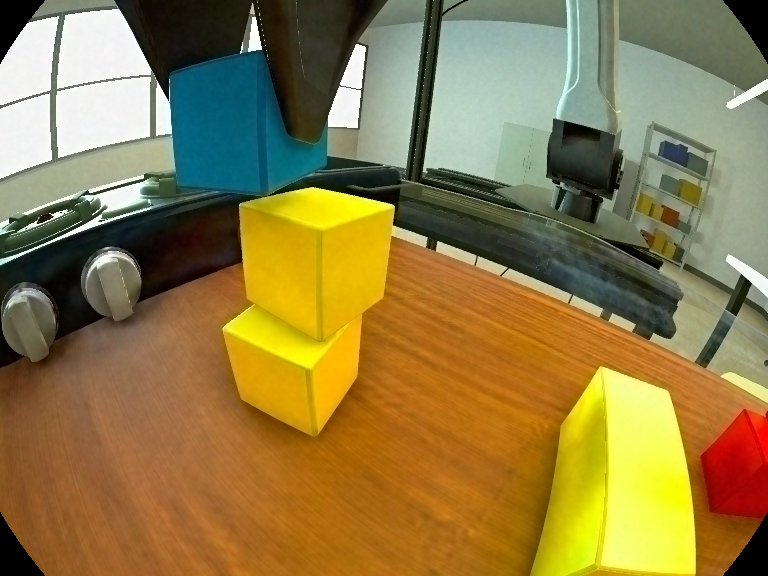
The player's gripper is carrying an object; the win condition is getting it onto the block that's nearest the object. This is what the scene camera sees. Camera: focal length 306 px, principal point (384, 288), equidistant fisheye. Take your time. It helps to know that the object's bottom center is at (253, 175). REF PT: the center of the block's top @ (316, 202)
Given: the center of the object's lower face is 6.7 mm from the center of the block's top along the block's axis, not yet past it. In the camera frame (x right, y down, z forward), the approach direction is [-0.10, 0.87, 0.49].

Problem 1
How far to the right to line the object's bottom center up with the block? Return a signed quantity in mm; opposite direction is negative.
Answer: 16.5
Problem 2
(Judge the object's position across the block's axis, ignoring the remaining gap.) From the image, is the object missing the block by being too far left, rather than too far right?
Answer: Yes
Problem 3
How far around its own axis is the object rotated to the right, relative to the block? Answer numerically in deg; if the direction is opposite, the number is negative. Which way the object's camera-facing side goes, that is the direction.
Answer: 15
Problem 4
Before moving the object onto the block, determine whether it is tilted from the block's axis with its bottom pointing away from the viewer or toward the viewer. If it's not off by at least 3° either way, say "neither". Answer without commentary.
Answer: away
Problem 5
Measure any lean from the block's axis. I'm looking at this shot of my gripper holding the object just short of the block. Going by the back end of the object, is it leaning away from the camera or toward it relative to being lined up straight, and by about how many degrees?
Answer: Toward the camera, 5°
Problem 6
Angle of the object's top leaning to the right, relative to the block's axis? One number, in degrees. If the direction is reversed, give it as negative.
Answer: -3
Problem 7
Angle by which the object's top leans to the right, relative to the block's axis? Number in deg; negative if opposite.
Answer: -3
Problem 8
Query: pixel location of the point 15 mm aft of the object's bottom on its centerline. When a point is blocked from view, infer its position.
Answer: (250, 118)
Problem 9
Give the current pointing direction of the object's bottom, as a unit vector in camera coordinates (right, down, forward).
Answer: [-0.08, 0.82, 0.57]
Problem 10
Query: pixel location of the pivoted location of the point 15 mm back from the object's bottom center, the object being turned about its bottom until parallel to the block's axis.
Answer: (254, 117)
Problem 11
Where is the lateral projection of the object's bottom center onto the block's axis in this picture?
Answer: (317, 176)
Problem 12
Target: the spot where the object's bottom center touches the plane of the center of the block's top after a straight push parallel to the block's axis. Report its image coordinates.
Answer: (253, 200)
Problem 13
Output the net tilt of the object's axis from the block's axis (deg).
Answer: 6
